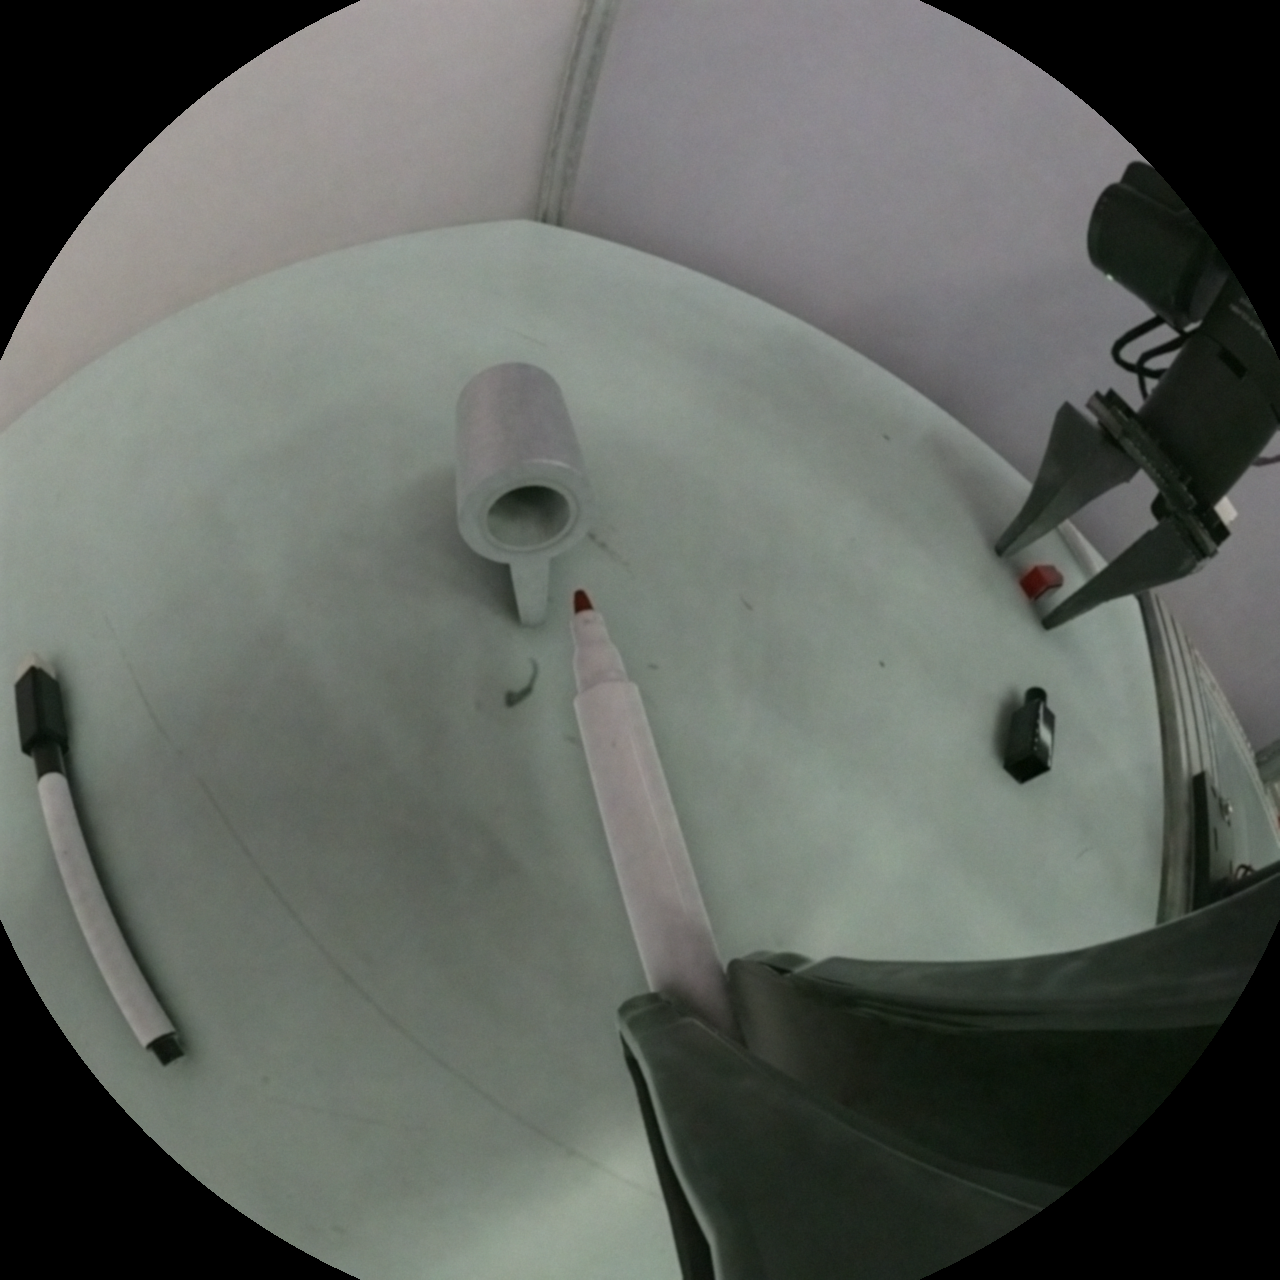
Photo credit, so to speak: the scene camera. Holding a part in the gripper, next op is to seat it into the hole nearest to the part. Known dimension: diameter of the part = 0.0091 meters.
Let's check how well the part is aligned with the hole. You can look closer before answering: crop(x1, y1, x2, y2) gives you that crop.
crop(340, 440, 740, 840)
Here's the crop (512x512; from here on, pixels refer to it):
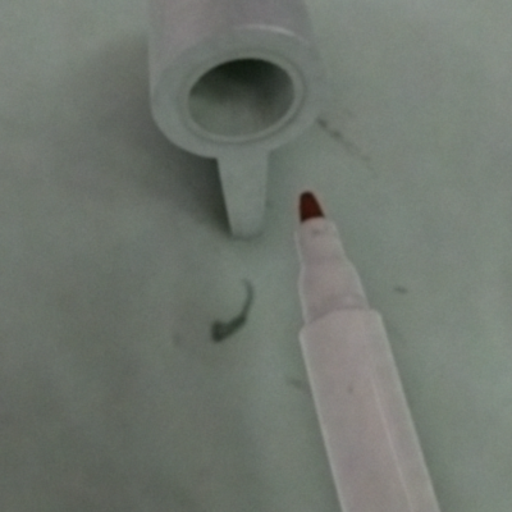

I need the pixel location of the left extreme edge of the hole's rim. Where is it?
(189, 112)

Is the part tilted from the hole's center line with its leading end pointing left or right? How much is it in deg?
Right, 1 degree

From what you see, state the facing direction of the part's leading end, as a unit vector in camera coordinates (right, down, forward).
[-0.27, -0.84, 0.47]

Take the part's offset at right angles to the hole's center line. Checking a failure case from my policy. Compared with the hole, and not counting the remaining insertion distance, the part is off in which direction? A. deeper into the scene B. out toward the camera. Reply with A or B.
A

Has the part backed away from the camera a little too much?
Yes

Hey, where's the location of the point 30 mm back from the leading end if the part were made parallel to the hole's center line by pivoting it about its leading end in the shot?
(370, 427)

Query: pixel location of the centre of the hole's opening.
(241, 99)

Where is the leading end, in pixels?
(306, 194)

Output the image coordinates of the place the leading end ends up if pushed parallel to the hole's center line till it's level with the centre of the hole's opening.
(284, 108)

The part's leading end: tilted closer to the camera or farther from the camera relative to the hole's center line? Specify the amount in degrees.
0 degrees

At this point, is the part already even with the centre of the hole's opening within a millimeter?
No

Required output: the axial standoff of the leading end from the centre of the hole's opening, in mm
15.1 mm
